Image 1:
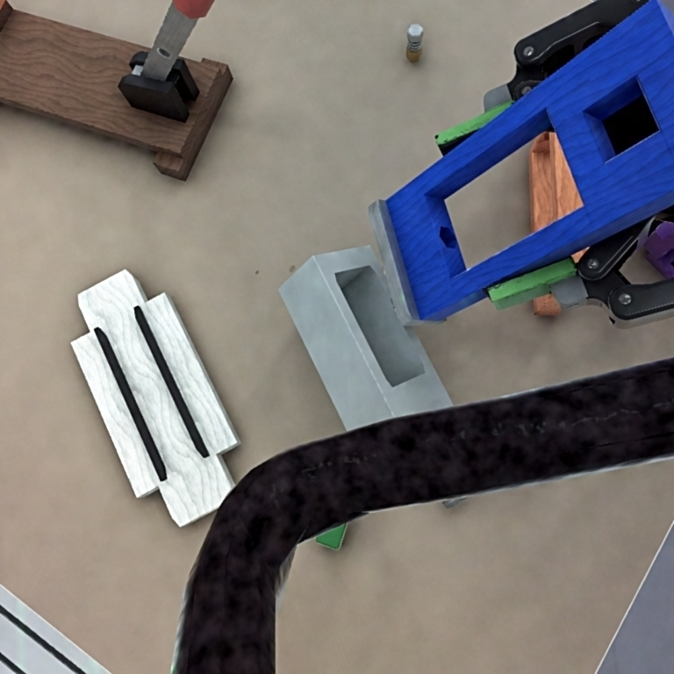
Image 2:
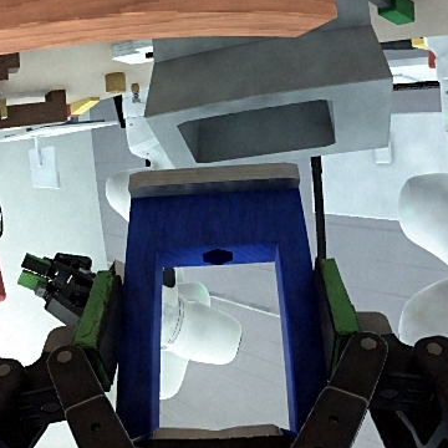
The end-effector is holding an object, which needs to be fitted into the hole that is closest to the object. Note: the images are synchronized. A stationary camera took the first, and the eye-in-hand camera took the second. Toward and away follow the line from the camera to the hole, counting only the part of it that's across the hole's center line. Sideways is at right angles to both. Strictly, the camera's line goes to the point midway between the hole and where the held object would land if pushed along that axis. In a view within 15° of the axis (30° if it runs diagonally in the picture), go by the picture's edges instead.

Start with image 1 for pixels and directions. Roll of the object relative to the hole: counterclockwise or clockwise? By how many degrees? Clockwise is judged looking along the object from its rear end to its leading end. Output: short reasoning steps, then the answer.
Across its leading end, its midline runs from (385, 209) to (419, 326)
Matched to the hole, that would run from (376, 209) to (428, 324)
So it's rolled about 13° clockwise
Final answer: Clockwise, 13°

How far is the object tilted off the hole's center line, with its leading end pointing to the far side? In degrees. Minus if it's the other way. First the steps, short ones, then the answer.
If it were straight, the object would be seen about 53° from end-on
It's seen about 54° from end-on
Its rear end leans 54 - 53 = 1° to the far side, so its leading end points to the near side
Final answer: -1

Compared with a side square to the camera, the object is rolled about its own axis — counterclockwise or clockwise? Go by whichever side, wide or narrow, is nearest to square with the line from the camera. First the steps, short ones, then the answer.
Across its leading end, its midline runs from (385, 209) to (419, 326)
Square to the camera, that would run from (368, 211) to (435, 320)
So it's rolled about 25° clockwise
Final answer: Clockwise

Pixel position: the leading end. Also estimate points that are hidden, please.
(402, 266)

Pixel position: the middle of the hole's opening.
(380, 323)

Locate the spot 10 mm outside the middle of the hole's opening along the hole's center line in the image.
(391, 315)

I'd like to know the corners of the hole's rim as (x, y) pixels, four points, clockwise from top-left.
(332, 273), (371, 264), (427, 372), (390, 388)

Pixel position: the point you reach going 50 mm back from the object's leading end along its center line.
(475, 220)

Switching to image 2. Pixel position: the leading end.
(214, 188)

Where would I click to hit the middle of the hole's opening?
(258, 133)

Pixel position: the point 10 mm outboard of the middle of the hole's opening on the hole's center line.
(259, 150)

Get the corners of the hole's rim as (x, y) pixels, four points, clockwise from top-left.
(175, 123), (332, 97), (335, 145), (197, 164)

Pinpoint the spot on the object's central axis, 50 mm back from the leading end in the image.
(219, 299)

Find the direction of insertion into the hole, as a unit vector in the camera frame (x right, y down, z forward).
[0.05, -0.86, 0.51]

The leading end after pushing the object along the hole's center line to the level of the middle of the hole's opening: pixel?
(216, 135)

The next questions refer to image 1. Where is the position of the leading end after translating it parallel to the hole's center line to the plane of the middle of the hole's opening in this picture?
(368, 292)
